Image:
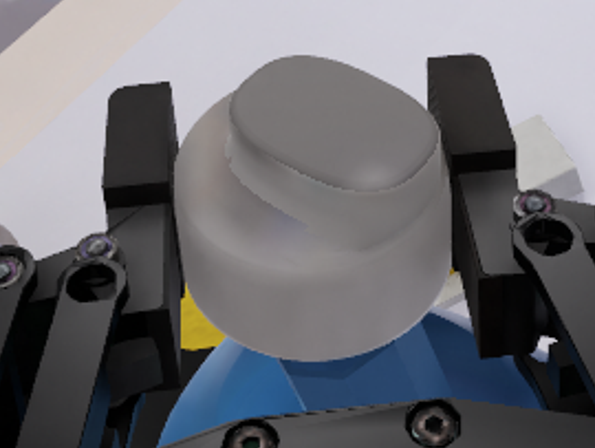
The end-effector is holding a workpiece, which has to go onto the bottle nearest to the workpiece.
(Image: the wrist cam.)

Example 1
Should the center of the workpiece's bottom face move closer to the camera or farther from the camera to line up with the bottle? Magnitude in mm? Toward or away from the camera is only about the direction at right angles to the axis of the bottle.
6.1 mm closer
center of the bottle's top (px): (335, 313)
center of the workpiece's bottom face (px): (316, 245)
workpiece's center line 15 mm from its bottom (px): (309, 155)
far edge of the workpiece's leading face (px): (274, 152)
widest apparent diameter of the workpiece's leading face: 271 px
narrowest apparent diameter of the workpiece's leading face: 217 px
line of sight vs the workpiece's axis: 42°
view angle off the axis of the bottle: 42°
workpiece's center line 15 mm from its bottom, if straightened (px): (276, 161)
